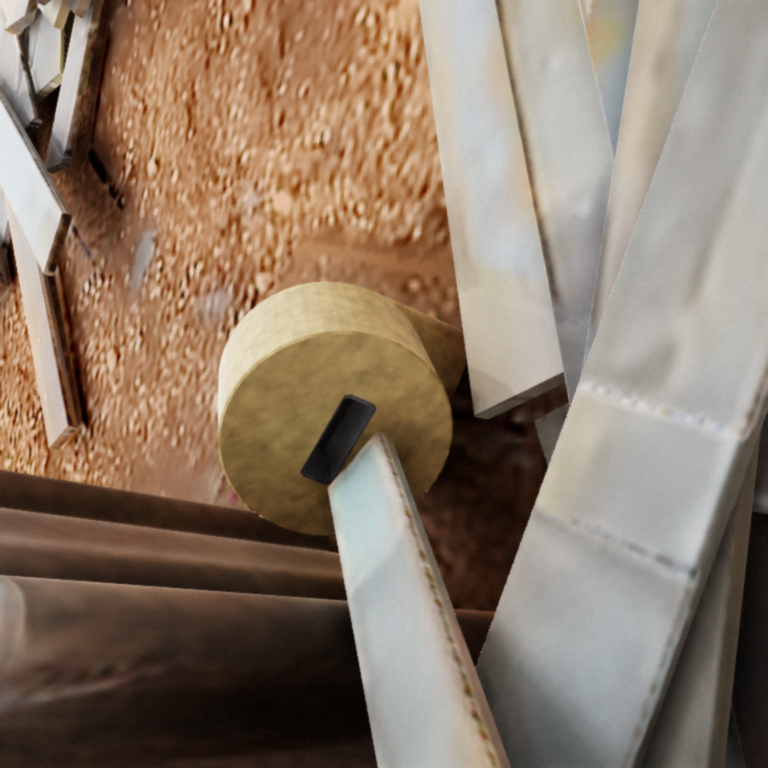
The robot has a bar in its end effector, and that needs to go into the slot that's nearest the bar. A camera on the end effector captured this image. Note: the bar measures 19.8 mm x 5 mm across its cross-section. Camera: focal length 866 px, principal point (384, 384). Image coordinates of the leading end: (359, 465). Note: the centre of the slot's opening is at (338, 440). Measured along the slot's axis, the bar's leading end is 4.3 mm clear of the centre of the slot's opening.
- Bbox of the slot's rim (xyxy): [301, 396, 375, 483]
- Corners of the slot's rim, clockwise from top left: (345, 396), (375, 408), (330, 483), (301, 471)
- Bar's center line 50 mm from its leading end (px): (392, 587)
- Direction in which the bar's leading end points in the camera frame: [-0.15, -0.37, 0.92]
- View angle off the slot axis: 31 deg
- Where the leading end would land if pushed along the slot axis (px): (357, 456)
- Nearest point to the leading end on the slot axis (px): (340, 449)
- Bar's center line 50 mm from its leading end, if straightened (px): (395, 605)
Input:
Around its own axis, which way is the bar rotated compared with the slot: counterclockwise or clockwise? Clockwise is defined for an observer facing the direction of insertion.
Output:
Clockwise
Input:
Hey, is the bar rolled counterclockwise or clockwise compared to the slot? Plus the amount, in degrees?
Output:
Clockwise, 12 deg
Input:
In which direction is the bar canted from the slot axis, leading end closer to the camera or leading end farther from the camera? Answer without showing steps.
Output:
Farther
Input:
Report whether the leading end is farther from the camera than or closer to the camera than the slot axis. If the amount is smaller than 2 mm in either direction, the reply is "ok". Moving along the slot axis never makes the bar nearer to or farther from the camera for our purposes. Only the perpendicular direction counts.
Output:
Farther
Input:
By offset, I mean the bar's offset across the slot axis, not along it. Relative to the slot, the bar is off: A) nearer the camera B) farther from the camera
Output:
B
